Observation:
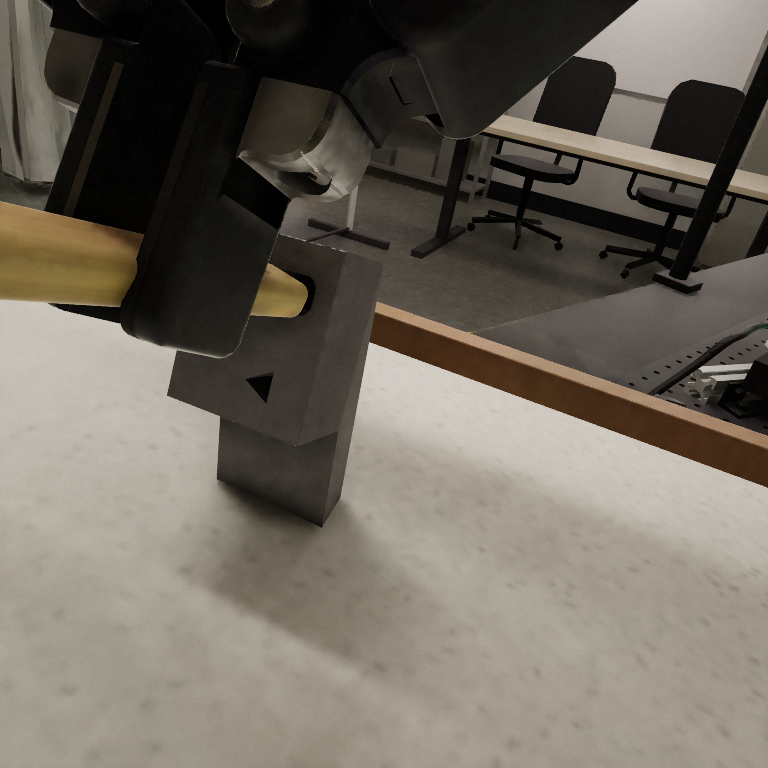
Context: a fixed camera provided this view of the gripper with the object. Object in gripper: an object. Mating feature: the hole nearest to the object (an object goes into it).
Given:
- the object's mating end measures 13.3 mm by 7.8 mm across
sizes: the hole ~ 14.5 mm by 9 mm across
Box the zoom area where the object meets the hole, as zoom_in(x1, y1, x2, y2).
zoom_in(220, 220, 370, 370)
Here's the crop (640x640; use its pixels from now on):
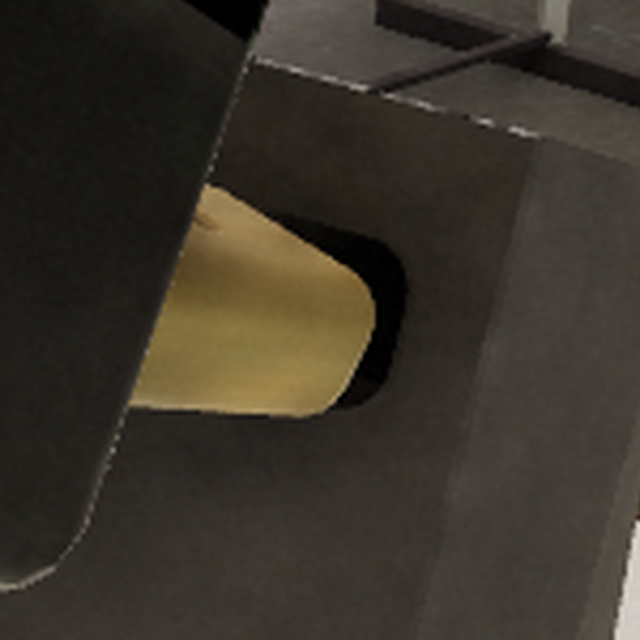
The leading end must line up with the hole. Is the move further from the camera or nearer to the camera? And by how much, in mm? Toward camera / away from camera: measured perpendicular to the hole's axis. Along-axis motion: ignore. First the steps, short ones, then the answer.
Leading end at (274, 303), hole at (276, 300)
Gap along the axis ≈ 4.7 mm
Pushed straight in, it lands at (318, 309)
Its miss has a component of 42.4 px nearer to the camera
Scale that way ≈ 17.22 px/mm
Offset = 42.4 / 17.22 = 2.5 mm
=> further, 2.5 mm
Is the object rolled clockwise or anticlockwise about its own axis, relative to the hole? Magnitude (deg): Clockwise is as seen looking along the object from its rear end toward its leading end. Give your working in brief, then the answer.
Across its leading end, its midline runs from (242, 367) to (307, 239)
Matched to the hole, that would run from (257, 374) to (292, 232)
So it's rolled about 14° clockwise
=> clockwise, 14°
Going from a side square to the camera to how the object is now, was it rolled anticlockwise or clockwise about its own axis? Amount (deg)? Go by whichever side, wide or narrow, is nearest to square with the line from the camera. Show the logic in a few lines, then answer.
Across its leading end, its midline runs from (242, 367) to (307, 239)
Square to the camera, that would run from (265, 376) to (284, 230)
So it's rolled about 22° clockwise
=> clockwise, 22°
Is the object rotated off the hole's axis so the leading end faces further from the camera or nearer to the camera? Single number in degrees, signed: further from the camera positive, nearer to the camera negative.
0
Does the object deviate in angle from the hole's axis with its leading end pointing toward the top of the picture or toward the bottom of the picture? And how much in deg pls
0°
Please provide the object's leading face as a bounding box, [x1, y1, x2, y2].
[150, 180, 403, 428]
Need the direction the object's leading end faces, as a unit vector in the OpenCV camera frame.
[0.32, -0.07, 0.94]
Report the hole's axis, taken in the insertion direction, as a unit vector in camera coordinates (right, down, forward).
[0.33, -0.08, 0.94]
